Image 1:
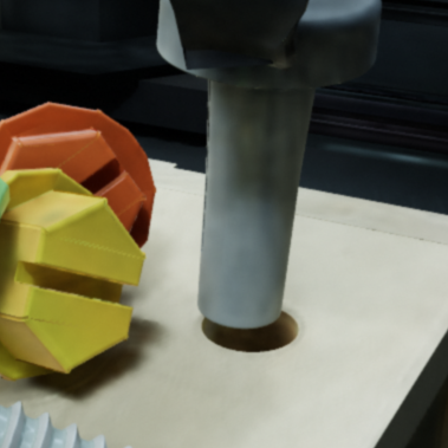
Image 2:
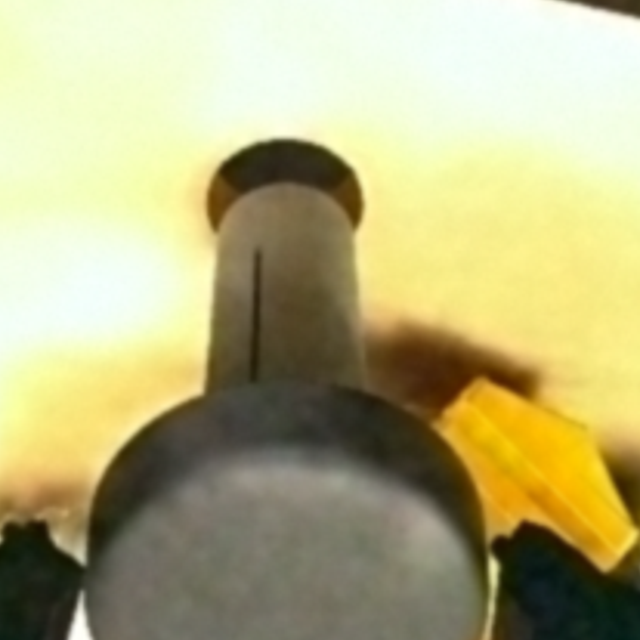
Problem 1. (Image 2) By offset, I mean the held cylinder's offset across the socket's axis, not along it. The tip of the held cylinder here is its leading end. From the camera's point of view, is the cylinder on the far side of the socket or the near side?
The far side

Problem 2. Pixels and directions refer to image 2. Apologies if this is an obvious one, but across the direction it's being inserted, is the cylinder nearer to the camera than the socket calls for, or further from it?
further

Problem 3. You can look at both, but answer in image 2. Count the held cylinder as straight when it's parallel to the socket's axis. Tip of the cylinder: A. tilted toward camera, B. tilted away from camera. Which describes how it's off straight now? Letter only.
B
